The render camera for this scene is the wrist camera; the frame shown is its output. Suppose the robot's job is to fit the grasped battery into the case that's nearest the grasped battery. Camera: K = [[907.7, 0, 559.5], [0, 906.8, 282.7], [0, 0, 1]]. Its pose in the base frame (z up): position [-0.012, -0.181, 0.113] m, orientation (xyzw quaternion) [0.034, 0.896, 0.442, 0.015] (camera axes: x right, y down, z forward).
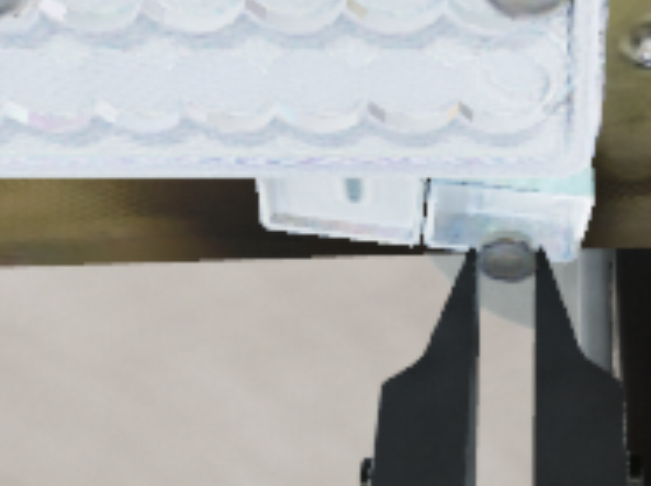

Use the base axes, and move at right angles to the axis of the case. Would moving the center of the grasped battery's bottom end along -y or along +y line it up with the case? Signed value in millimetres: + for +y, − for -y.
-3.9
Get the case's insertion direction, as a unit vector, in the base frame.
[0.00, 0.00, -1.00]
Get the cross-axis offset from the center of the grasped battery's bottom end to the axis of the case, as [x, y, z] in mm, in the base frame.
[-0.3, -3.9, 0.0]
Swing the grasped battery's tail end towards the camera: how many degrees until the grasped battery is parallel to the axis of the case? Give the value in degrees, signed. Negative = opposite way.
-3.2
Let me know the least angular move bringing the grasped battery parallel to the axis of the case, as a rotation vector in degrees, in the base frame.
[-3, 1, 0]
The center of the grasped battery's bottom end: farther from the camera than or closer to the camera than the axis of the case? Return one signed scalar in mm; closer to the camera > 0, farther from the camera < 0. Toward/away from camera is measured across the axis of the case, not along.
-3.9
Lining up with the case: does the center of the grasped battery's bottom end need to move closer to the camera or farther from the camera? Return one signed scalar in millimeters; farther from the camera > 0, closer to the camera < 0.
-3.9
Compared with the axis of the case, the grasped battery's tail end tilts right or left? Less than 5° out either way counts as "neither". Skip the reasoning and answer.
neither
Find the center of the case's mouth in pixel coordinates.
[506, 222]
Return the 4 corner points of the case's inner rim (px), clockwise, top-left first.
[437, 182], [586, 201], [568, 258], [430, 242]
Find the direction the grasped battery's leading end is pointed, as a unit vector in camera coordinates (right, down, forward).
[-0.02, -0.76, 0.65]
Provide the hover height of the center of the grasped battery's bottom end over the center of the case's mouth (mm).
2.7 mm
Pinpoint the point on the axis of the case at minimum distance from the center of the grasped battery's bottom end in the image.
[505, 234]
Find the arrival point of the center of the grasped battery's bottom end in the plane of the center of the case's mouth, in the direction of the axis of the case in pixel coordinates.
[507, 237]
